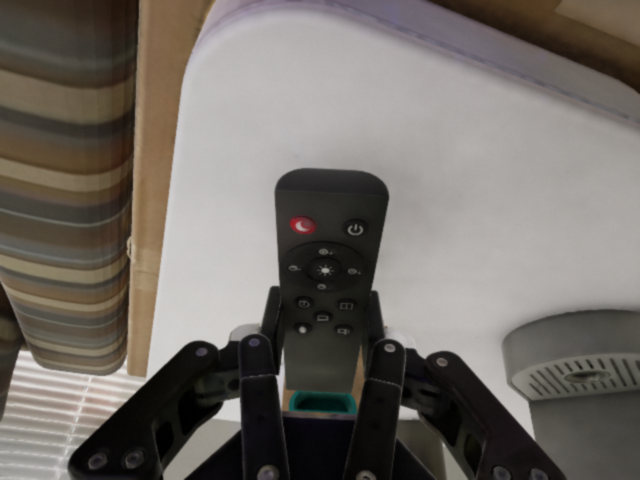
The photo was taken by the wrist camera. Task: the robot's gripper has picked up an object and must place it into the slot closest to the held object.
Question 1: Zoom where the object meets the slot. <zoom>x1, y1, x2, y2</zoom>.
<zoom>180, 220, 420, 460</zoom>
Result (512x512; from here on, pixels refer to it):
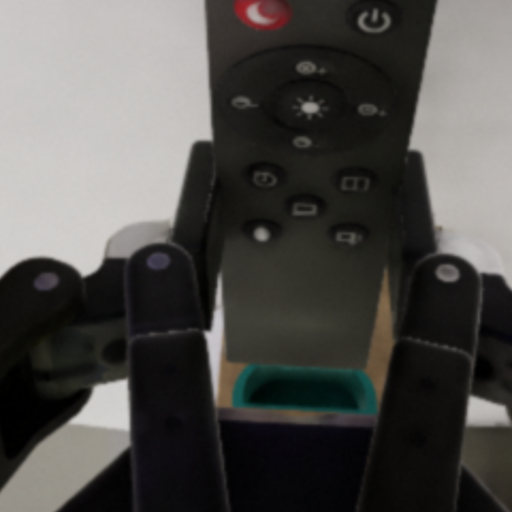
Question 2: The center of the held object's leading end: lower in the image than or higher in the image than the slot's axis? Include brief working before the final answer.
Leading end at (297, 343), slot at (305, 382)
Gap along the axis ≈ 47.0 mm
Pushed straight in, it lands at (295, 387)
Its miss has a component of 4.6 px down in the image
Scale that way ≈ 3.29 px/mm
Offset = 4.6 / 3.29 = 1.4 mm
So: lower
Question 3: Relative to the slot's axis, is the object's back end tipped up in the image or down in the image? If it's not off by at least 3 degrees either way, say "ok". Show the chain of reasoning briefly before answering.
Leading end at (297, 343)
50 mm back along its center line: (303, 247)
If it were straight, that would be at (300, 280)
The difference has a component of 33.6 px up in the image
At about 4.15 px/mm, that's 33.6 / 4.15 = 8.1 mm
Its back end leans asin(8.1 / 50) = 9° that way, so its leading end points down in the image
So: up
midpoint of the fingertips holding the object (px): (306, 176)
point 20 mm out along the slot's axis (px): (306, 365)
